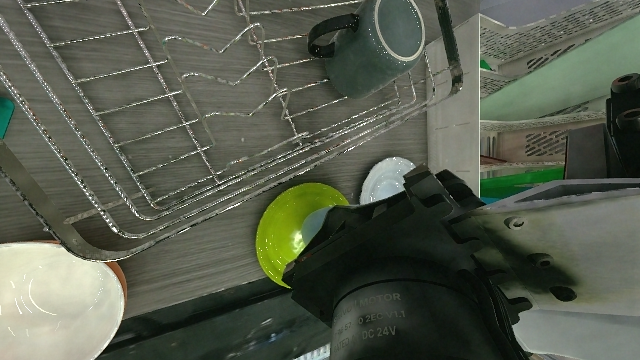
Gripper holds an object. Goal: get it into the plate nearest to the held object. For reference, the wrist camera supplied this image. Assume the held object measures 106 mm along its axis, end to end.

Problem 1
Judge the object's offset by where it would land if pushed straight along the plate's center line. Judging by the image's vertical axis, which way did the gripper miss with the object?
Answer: Up
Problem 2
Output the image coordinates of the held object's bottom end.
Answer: (318, 229)
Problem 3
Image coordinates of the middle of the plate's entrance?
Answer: (311, 236)
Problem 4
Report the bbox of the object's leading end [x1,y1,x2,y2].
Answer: [300, 211, 334, 248]
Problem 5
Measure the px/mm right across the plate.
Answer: 0.7
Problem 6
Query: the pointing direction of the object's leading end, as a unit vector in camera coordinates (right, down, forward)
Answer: [-0.43, 0.07, 0.90]
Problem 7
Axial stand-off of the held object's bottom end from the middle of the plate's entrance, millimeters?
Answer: Hard to tell from this far: roughly 0 to 28 mm. A closer look would settle it.
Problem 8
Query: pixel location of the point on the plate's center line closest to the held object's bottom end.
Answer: (313, 237)
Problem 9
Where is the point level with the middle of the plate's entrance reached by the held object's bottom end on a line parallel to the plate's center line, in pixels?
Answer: (316, 228)
